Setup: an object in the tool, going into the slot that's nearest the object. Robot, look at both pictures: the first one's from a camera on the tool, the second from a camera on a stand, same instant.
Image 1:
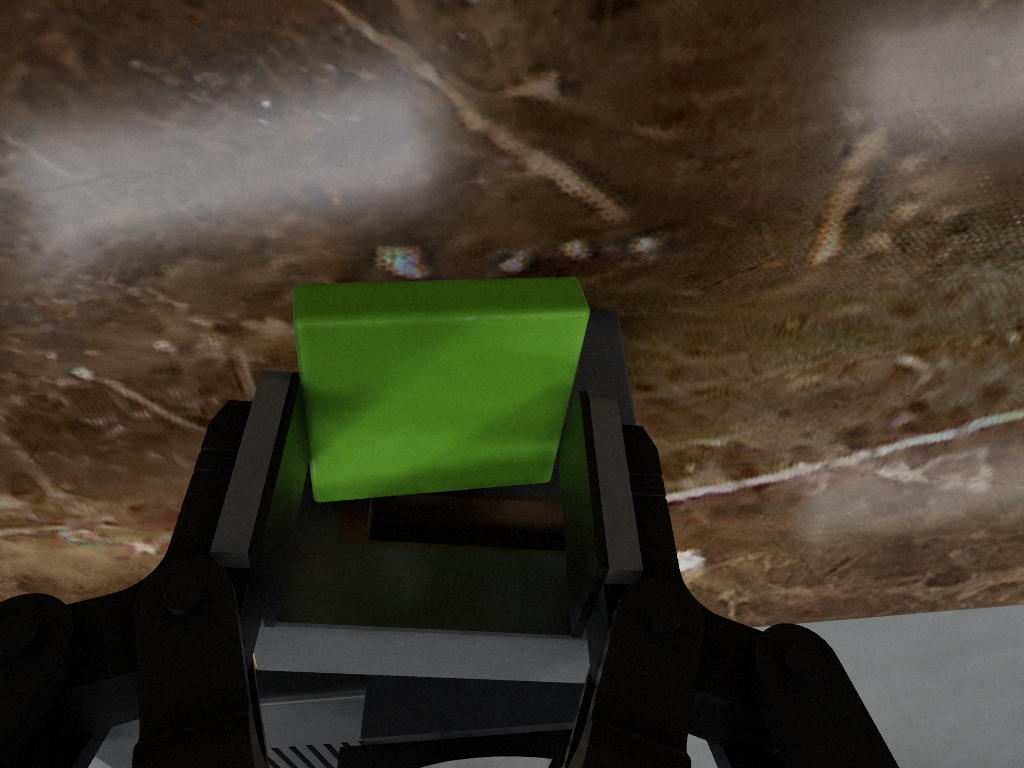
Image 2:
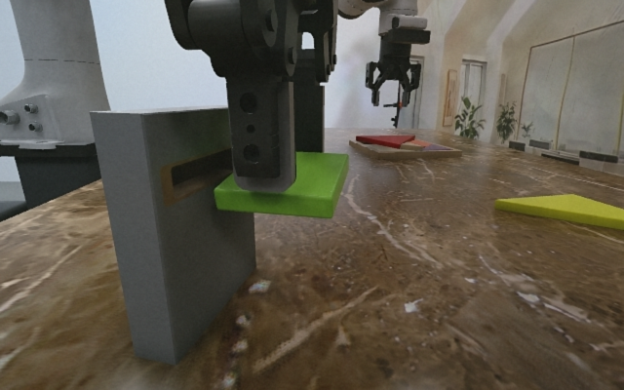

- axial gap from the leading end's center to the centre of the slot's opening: 7.4 mm
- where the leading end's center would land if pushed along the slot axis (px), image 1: [431, 496]
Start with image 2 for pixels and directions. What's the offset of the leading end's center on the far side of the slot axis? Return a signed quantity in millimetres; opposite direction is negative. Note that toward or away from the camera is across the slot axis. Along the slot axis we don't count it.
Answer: 13.7
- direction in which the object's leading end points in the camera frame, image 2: [-0.97, -0.07, 0.22]
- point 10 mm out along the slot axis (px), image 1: [495, 494]
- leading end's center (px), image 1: [433, 475]
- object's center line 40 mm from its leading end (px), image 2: [322, 181]
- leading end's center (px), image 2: [239, 176]
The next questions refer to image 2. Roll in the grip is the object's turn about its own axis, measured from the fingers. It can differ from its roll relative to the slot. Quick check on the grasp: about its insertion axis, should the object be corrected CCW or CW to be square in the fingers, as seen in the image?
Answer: CW
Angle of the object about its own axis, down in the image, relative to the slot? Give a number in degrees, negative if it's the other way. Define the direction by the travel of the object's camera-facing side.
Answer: 10
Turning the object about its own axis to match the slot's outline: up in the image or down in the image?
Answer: up
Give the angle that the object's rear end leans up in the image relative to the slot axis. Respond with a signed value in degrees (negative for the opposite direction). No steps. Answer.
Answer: 1
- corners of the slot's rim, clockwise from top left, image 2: [170, 167], [235, 146], [237, 170], [174, 199]
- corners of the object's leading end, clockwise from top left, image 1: [312, 466], [541, 448], [551, 484], [313, 505]
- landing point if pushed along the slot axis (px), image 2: [225, 175]
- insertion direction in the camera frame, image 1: [-0.13, 0.69, 0.71]
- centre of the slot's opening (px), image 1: [490, 522]
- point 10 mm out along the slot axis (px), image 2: [231, 170]
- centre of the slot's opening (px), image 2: [209, 169]
